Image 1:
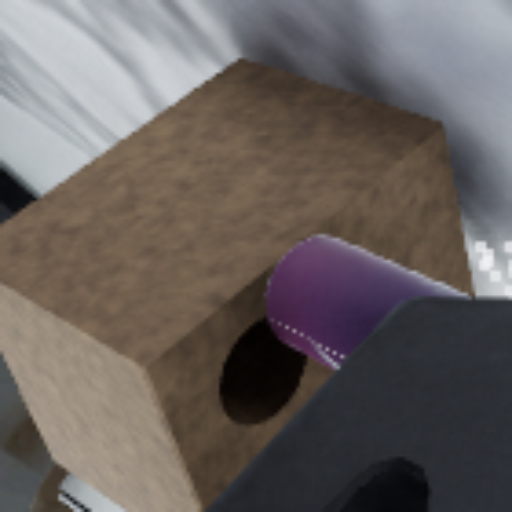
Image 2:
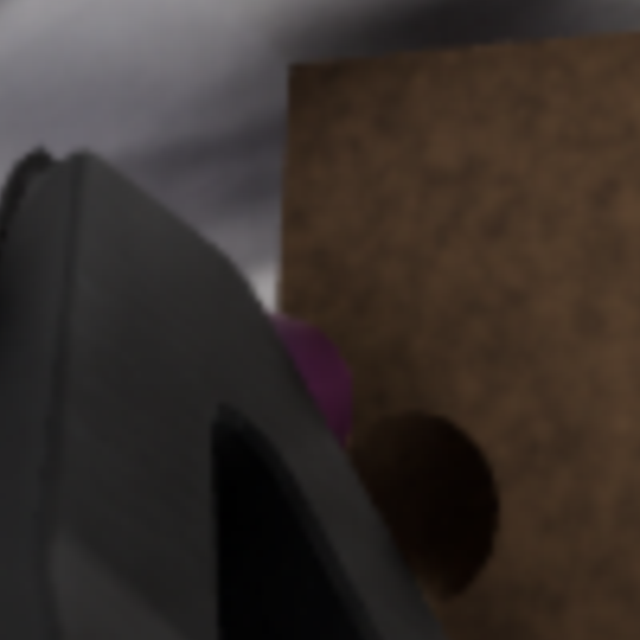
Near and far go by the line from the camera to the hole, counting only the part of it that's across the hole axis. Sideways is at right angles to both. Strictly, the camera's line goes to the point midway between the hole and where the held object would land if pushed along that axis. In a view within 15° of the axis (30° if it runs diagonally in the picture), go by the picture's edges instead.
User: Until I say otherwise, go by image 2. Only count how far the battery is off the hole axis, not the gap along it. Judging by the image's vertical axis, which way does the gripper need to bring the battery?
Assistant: Down
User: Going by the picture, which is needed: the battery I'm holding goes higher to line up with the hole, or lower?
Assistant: lower
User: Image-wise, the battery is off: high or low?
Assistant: High
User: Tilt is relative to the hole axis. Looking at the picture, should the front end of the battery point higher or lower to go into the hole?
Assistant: lower
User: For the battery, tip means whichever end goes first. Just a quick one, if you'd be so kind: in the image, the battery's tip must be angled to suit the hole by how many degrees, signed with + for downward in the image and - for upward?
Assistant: +7°
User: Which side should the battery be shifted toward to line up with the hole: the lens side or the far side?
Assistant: the lens side
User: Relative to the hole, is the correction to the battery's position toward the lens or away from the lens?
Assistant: Toward the lens
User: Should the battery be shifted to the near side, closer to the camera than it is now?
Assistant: Yes
